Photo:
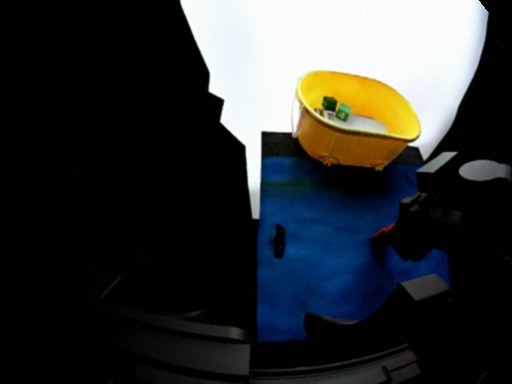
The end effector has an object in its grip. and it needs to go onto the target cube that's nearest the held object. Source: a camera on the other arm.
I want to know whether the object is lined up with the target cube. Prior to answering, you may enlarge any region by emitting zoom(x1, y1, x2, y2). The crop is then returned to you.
zoom(330, 180, 430, 280)
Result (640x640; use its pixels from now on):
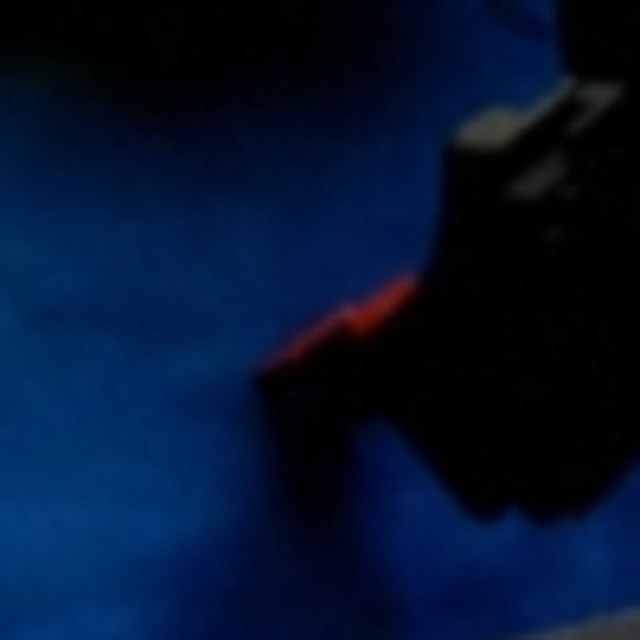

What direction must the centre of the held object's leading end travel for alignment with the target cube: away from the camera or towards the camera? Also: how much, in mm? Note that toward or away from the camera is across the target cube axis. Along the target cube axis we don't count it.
Can't tell exactly from this view: somewhere between 4.0 mm towards and 7.0 mm away. I'd look again from closer, or from another side.
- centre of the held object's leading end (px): (353, 370)
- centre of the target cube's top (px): (349, 368)
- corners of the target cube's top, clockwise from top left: (294, 355), (353, 304), (401, 381), (344, 434)
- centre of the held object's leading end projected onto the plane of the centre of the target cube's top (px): (345, 374)
